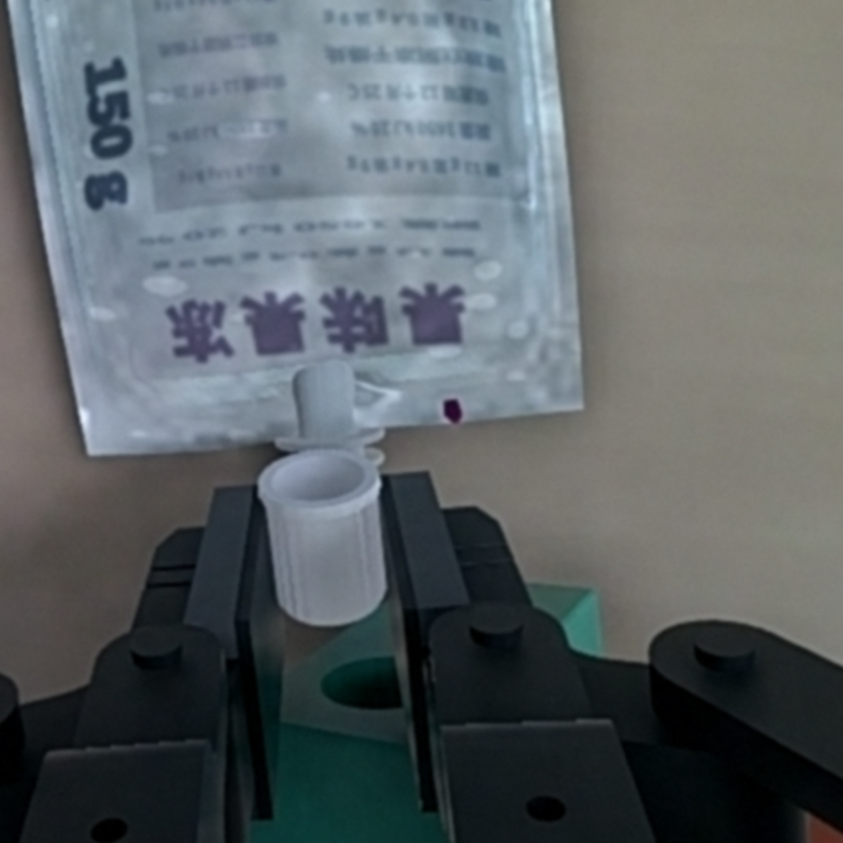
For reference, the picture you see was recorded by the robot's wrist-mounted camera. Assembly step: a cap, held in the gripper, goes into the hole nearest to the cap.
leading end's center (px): (331, 598)
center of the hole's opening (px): (384, 681)
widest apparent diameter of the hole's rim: 131 px
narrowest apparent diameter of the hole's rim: 53 px
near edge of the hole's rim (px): (388, 709)
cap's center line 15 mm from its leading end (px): (319, 492)
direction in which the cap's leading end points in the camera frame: [0.12, 0.96, 0.25]
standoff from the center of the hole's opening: 11.0 mm
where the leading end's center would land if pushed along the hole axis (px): (341, 685)

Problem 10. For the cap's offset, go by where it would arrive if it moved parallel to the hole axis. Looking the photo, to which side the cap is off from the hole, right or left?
Left

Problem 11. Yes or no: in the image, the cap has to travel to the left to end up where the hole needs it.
No

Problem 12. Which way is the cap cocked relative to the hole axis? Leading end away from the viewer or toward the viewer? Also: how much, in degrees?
away, 15°

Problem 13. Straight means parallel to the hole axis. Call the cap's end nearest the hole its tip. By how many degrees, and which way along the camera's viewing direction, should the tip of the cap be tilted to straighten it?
15° toward the camera
